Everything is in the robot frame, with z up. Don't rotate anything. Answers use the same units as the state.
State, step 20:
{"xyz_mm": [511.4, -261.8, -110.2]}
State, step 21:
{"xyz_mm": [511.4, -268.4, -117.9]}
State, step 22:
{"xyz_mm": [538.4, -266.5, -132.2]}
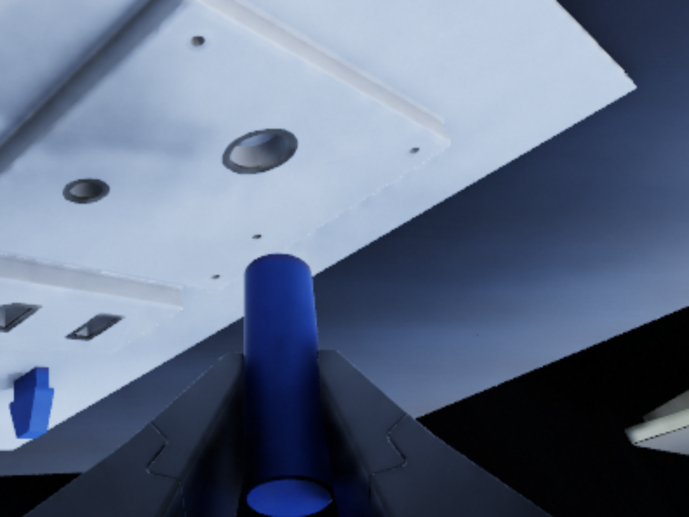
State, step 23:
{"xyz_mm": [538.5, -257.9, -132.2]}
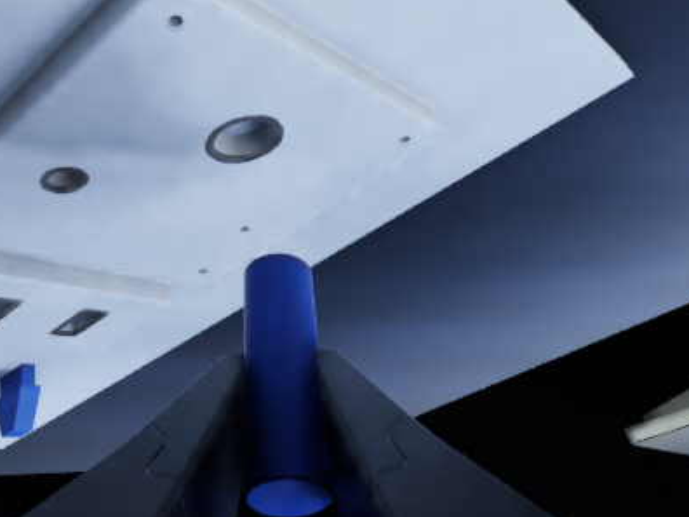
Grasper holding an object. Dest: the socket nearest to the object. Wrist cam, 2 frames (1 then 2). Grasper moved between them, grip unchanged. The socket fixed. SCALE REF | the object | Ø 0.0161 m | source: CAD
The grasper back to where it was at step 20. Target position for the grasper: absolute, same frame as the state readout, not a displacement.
[511.4, -261.8, -110.2]

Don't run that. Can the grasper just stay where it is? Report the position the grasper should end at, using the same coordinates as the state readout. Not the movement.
[538.5, -257.9, -132.2]
